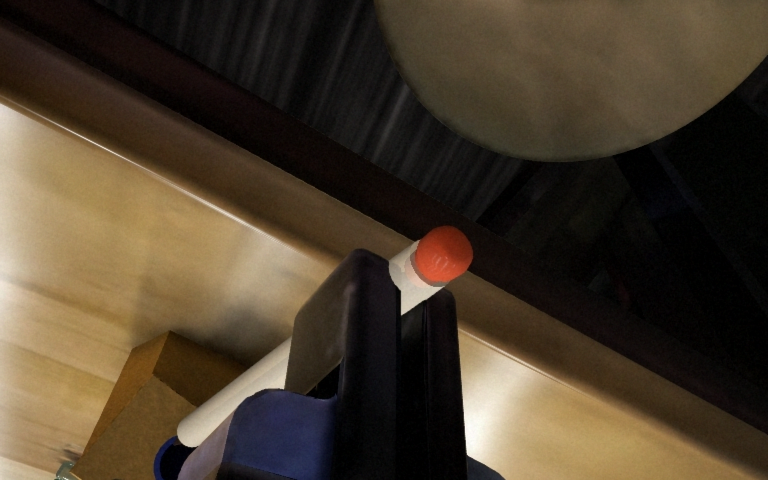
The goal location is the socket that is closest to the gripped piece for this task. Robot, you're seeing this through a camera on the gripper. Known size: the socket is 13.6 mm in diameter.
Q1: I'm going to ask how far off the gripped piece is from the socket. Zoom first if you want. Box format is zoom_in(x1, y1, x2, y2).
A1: zoom_in(80, 320, 240, 480)
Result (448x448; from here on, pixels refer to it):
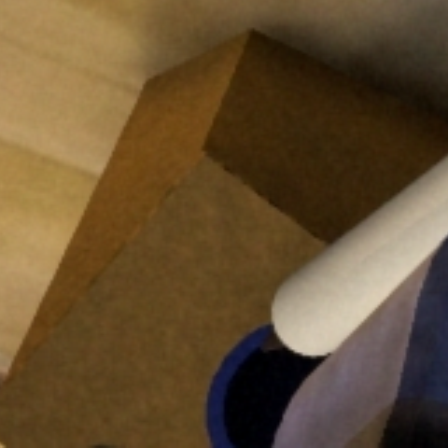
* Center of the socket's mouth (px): x=293, y=403
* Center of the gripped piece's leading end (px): x=264, y=347
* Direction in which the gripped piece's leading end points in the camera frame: [-0.55, 0.45, 0.71]
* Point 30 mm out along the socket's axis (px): x=322, y=421

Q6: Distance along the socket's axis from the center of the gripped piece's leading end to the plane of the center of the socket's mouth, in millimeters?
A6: Can't tell exactly from nearly end-on: roughly 0 to 19 mm. A side view would help.
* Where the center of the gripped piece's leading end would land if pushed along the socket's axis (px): x=261, y=346
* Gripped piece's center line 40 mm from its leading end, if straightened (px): x=299, y=358

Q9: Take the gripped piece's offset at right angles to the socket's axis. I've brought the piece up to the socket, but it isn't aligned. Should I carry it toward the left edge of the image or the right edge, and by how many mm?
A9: The right edge, 4 mm

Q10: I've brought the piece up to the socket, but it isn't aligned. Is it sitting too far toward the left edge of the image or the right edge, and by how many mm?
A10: The left edge, 4 mm

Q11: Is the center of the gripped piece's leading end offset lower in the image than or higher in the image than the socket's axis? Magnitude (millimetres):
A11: Higher, 6 mm

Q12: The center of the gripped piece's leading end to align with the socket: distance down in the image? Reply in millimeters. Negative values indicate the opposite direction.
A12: 6

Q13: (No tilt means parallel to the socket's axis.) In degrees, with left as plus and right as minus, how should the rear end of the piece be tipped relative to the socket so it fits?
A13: +12°

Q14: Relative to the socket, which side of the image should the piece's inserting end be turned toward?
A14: Right

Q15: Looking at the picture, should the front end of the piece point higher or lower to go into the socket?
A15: higher

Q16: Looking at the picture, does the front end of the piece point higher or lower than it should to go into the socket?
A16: lower
